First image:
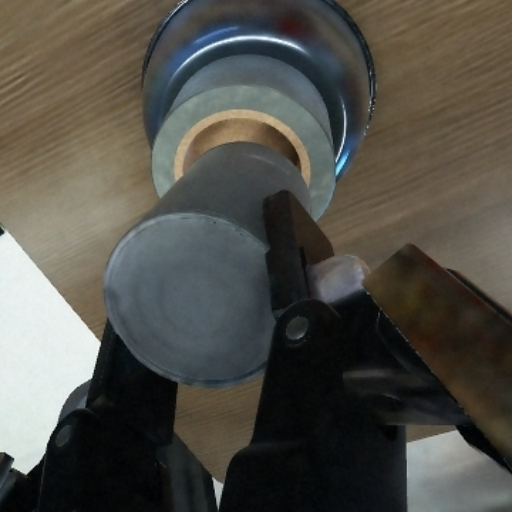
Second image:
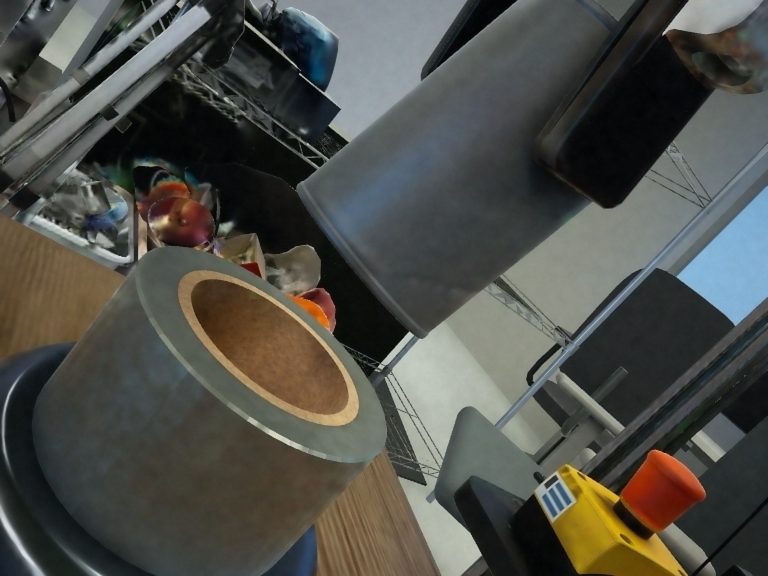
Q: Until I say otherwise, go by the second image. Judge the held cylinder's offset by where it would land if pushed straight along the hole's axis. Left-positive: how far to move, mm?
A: 3 mm
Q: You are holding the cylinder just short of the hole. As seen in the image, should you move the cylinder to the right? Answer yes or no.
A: No
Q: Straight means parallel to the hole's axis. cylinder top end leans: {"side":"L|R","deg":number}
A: {"side":"R","deg":10}
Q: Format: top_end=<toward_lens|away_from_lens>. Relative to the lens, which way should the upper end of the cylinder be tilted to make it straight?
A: top_end=toward_lens
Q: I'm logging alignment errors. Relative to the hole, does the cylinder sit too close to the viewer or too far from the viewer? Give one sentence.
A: It sits too close to the viewer.
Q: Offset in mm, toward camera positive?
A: 3 mm
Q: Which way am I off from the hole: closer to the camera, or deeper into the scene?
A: Closer to the camera.
